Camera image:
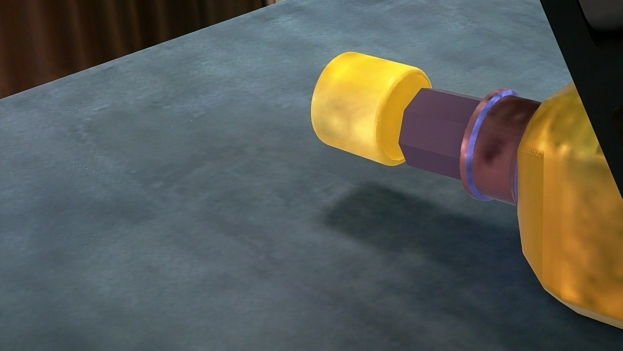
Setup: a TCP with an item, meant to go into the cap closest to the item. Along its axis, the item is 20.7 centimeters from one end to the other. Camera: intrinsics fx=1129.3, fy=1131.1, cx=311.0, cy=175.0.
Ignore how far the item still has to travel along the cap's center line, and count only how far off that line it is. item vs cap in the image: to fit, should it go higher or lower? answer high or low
high

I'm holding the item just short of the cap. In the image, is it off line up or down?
down

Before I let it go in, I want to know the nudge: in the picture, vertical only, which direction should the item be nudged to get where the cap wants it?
Up

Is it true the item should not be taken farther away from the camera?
Yes

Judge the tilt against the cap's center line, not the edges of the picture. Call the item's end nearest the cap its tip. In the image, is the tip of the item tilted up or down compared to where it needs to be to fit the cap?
down

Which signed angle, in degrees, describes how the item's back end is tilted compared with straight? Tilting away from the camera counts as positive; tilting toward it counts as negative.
-2°

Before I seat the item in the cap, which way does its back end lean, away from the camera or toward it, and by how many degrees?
Toward the camera, by 2 degrees.

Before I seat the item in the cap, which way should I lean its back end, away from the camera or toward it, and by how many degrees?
Away from the camera, by 2 degrees.
